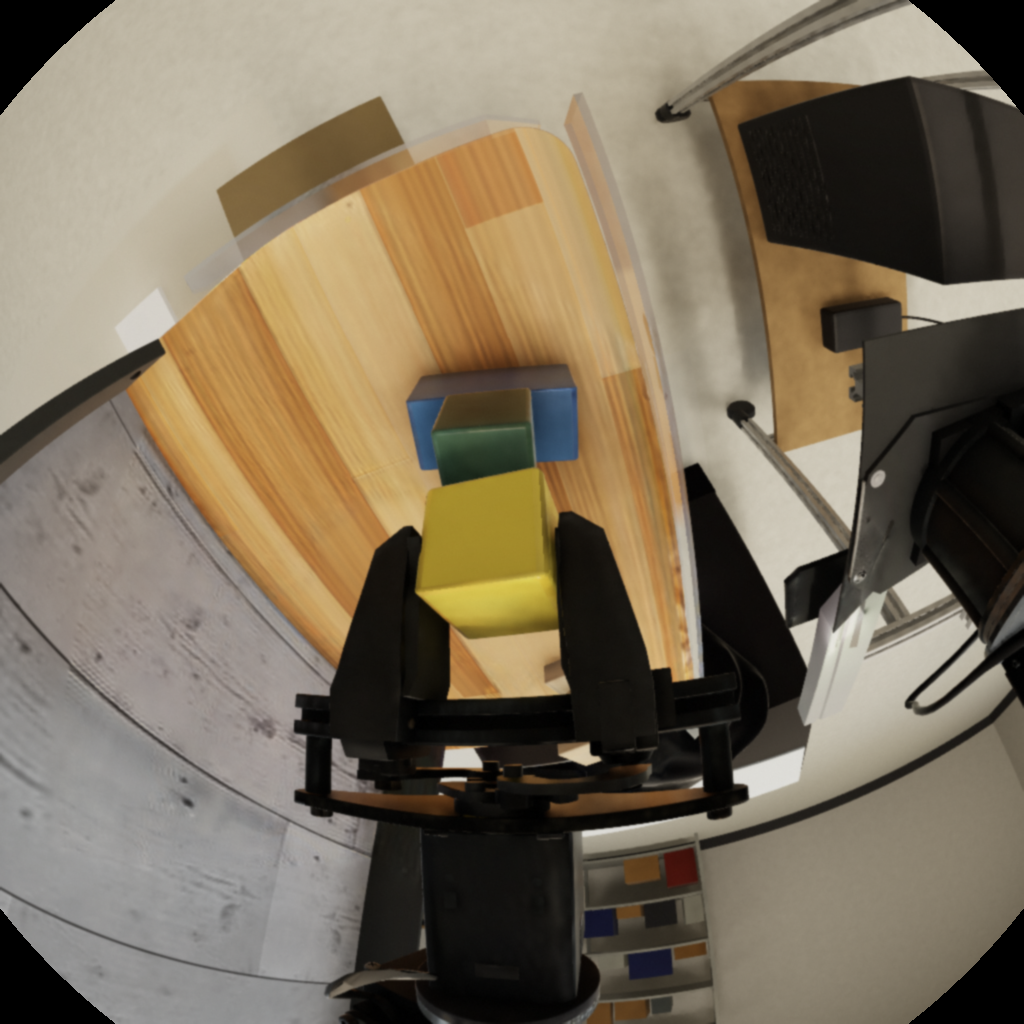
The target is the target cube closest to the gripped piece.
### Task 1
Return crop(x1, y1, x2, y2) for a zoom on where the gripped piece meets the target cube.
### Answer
crop(380, 390, 680, 690)
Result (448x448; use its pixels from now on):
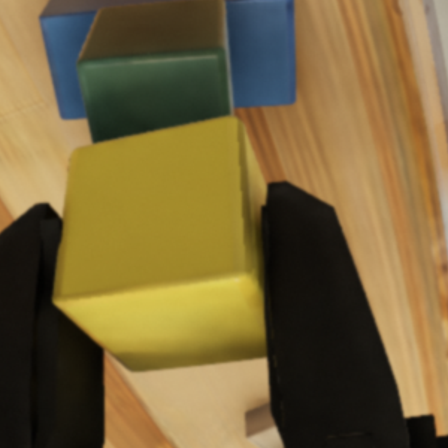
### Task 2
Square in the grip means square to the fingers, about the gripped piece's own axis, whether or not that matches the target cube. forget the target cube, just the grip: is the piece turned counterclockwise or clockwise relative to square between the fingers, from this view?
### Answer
counterclockwise
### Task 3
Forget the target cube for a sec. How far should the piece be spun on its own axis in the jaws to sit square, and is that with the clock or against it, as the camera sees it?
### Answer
6 degrees with the clock
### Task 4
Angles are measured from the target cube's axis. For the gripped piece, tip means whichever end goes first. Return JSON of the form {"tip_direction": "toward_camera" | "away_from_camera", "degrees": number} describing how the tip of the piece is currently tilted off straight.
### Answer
{"tip_direction": "toward_camera", "degrees": 18}
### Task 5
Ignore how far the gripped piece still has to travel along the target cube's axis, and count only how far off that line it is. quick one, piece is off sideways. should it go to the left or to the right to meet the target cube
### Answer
to the left
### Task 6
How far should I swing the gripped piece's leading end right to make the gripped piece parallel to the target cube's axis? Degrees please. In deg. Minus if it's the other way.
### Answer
4
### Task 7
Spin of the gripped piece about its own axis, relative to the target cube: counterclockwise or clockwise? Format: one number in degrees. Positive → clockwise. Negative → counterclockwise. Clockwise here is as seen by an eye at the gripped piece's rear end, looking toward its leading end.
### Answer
-11
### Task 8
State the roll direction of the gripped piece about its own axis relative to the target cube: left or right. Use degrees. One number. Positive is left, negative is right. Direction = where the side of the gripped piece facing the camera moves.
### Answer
11
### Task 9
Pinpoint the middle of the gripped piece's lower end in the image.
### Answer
[179, 181]
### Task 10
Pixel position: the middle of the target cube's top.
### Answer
[158, 124]
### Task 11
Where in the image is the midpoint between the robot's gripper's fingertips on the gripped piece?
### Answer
[173, 229]
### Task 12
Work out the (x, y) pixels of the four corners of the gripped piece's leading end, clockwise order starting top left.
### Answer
[66, 146], [241, 109], [278, 212], [131, 237]
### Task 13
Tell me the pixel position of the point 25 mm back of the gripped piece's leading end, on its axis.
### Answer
[178, 311]
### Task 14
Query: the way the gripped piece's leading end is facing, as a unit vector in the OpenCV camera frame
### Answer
[-0.01, -0.81, 0.59]
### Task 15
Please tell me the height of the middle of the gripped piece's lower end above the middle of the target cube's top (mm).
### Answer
18.8 mm
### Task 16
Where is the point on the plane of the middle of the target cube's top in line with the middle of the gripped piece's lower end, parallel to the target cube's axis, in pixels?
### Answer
[183, 126]
